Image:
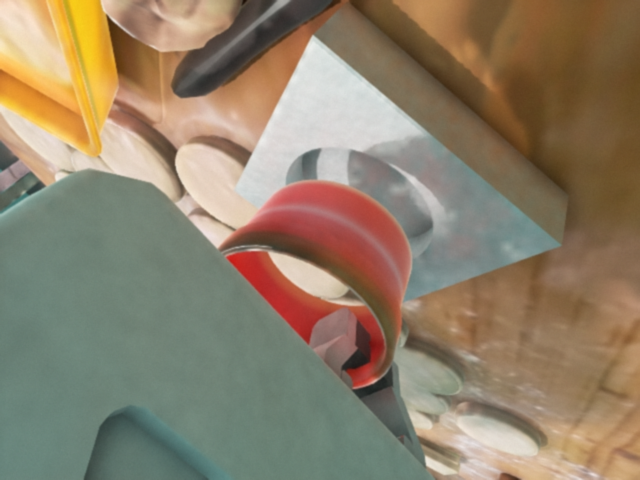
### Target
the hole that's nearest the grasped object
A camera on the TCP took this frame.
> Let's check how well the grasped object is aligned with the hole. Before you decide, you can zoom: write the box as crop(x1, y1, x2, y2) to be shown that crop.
crop(160, 70, 530, 440)
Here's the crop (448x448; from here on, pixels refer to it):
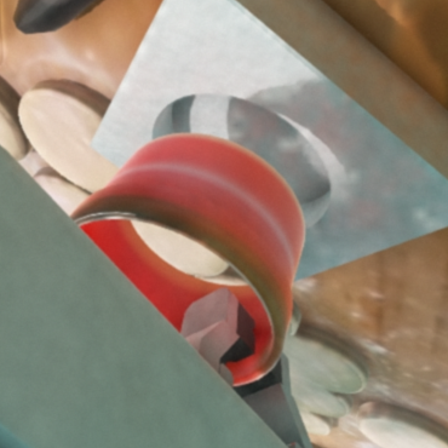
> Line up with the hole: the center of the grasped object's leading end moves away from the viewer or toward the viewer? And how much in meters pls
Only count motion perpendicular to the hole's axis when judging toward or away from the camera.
Away, 0.0007 m
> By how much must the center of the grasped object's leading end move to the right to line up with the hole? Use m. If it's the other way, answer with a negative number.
0.0006
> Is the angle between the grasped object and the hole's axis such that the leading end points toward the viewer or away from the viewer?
Away
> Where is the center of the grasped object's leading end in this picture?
(207, 218)
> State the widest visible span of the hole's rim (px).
193 px
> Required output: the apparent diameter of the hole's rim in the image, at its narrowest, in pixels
122 px
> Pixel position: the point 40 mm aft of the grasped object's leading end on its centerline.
(158, 308)
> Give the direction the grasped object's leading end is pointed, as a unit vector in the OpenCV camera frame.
[0.36, -0.60, 0.72]
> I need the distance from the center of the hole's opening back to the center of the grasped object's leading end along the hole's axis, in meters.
0.0235 m
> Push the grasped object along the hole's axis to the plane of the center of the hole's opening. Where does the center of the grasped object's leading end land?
(234, 171)
